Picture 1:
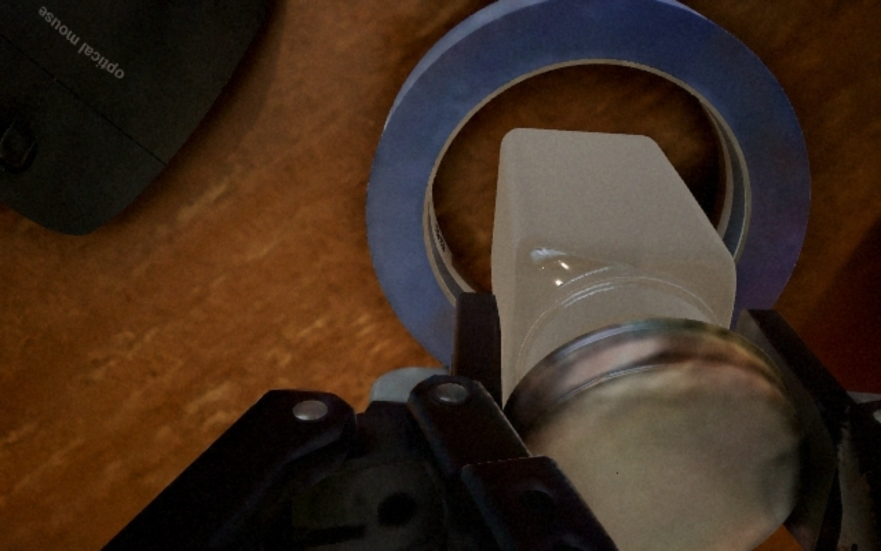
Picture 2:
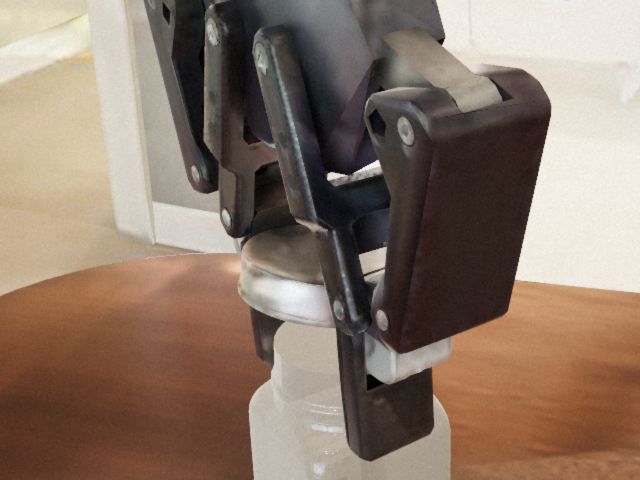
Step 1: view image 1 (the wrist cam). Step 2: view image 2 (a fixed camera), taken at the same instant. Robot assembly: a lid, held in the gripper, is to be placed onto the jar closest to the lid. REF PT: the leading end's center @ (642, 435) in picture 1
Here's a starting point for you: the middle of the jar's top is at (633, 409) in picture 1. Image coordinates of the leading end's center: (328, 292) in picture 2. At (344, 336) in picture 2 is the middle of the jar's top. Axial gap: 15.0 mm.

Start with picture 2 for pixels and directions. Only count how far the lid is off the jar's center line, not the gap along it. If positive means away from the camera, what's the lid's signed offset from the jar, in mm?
-3.6 mm

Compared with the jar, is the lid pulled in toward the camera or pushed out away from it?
Pulled in

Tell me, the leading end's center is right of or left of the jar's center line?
left

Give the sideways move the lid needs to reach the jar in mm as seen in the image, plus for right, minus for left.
+3.4 mm

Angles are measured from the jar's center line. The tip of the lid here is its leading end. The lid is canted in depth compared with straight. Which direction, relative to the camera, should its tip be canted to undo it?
Away from the camera

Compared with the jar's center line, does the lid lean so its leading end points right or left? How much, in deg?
6° left
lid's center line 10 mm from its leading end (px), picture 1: (655, 482)
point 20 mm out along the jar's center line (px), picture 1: (654, 480)
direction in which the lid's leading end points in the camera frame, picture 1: [0.00, -0.54, 0.84]
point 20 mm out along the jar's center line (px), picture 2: (341, 267)
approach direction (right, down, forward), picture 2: [0.05, 0.90, 0.44]
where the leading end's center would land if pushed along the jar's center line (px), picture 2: (331, 344)
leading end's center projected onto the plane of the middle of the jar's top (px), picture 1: (627, 385)
